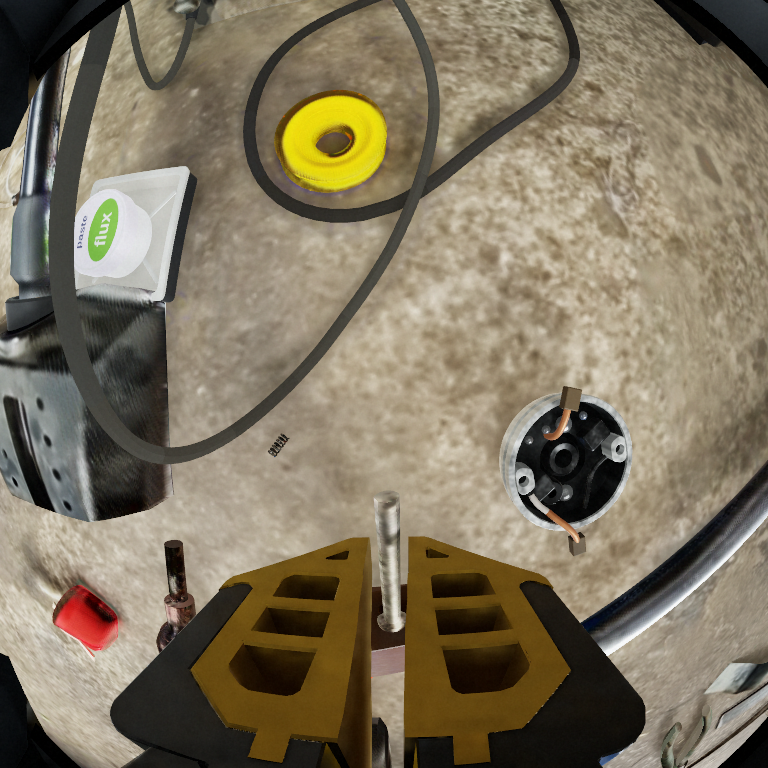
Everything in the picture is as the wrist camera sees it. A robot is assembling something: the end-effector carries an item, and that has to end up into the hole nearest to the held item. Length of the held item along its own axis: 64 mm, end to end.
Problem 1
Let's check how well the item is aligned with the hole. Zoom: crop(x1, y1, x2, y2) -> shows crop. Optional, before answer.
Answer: crop(340, 560, 470, 690)
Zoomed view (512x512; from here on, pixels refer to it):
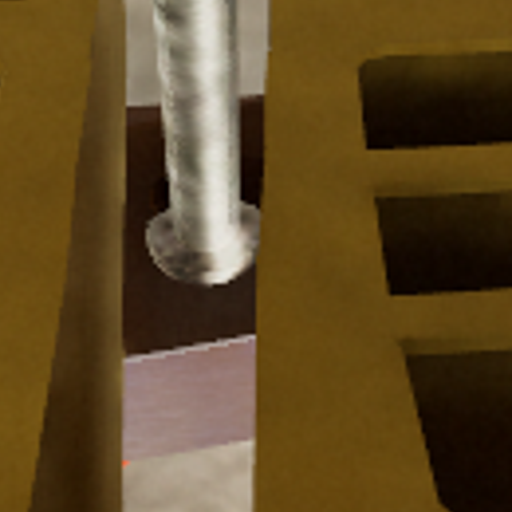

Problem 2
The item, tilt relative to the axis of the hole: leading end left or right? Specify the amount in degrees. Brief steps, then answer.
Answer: Leading end at [208, 248]
30 mm back along its center line: [200, 77]
If it were straight, that would be at [191, 88]
The difference has a component of 9.9 px right
At about 14.89 px/mm, that's 9.9 / 14.89 = 0.7 mm
Its tail end leans asin(0.7 / 30) = 1° that way, so its leading end points left
Answer: Left, 1°

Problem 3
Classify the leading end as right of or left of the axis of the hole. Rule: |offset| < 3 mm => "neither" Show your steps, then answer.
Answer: Leading end at [208, 248], hole at [226, 205]
Gap along the axis ≈ 3.3 mm
Pushed straight in, it lands at [209, 261]
Its miss has a component of 21.2 px left
Scale that way ≈ 11.78 px/mm
Offset = 21.2 / 11.78 = 1.8 mm
Answer: neither

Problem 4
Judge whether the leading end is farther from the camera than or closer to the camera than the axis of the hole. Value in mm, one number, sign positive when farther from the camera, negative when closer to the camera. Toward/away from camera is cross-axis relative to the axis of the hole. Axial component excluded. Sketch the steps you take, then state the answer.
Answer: Leading end at [208, 248], hole at [226, 205]
Gap along the axis ≈ 3.3 mm
Pushed straight in, it lands at [209, 261]
Its miss has a component of 54.6 px closer to the camera
Scale that way ≈ 10.25 px/mm
Offset = 54.6 / 10.25 = 5.3 mm
Answer: -5.3

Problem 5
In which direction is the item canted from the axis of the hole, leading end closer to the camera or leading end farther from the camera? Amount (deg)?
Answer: Closer, 2°

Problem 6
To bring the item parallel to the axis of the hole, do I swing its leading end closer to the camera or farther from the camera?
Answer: Farther
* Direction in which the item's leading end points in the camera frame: [0.04, 0.85, 0.52]
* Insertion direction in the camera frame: [0.06, 0.84, 0.55]
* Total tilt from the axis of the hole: 2°
